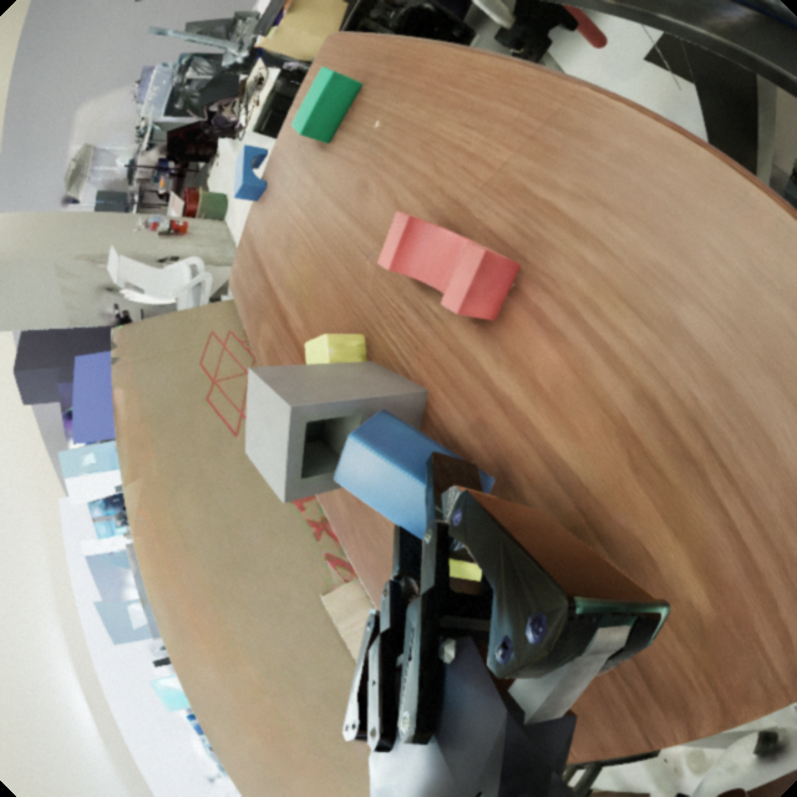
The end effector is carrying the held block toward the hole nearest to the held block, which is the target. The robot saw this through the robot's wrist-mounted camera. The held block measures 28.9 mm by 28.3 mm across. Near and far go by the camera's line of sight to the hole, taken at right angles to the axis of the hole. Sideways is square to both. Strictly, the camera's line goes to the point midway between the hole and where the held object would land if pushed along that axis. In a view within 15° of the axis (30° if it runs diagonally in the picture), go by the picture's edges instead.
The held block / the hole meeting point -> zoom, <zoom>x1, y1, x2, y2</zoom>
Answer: <zoom>280, 350, 470, 540</zoom>
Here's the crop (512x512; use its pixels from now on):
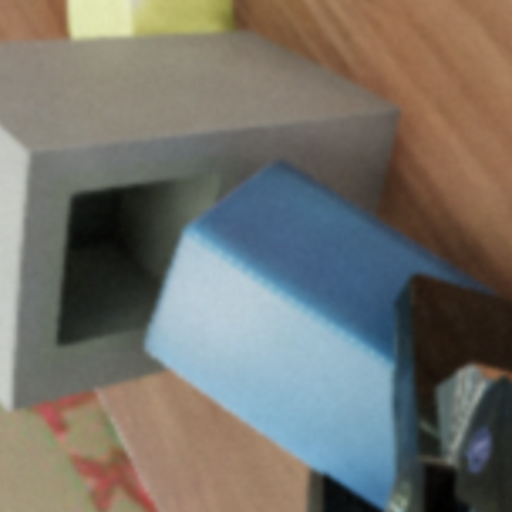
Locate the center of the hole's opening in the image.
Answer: [138, 259]
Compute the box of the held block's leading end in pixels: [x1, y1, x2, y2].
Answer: [139, 152, 278, 349]
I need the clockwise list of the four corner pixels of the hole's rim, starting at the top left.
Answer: [70, 193], [221, 172], [197, 314], [56, 347]
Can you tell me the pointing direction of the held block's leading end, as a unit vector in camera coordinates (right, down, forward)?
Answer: [-0.82, -0.51, 0.25]
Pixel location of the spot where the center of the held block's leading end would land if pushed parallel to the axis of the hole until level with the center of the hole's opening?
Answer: [171, 220]
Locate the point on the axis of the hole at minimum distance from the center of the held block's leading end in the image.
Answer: [175, 291]
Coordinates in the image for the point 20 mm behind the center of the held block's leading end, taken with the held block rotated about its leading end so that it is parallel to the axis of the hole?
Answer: [285, 309]
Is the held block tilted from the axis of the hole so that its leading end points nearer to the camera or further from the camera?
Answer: nearer
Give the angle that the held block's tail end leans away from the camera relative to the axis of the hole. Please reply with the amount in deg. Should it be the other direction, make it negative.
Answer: 27
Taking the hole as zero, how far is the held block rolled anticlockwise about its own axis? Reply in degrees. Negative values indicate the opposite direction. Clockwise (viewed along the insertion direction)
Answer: 5
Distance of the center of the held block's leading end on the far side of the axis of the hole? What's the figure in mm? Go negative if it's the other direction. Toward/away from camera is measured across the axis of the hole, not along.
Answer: 0.1
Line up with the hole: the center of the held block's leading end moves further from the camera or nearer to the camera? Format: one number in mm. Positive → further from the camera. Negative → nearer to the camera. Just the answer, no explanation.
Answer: -0.1
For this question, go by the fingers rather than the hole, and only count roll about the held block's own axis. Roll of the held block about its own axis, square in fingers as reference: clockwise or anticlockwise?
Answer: anticlockwise
